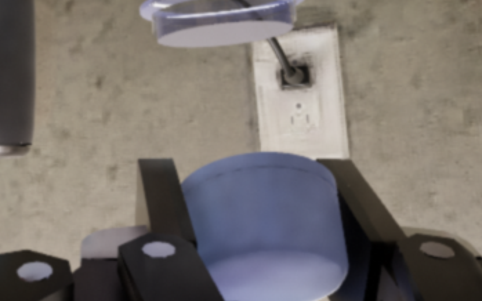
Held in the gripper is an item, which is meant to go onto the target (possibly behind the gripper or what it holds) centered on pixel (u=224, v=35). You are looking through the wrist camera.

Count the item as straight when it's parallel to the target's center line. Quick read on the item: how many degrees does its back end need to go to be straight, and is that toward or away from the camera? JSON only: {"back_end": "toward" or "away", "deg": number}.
{"back_end": "away", "deg": 30}
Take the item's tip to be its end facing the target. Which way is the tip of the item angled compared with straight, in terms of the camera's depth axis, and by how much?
Away from the camera, 30°
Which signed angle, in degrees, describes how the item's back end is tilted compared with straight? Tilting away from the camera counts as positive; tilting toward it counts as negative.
-30°
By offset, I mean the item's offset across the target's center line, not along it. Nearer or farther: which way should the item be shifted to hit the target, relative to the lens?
Nearer
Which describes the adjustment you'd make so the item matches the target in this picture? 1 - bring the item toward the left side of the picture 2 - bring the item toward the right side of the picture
1
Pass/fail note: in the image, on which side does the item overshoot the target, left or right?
Right
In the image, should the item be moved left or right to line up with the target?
Left
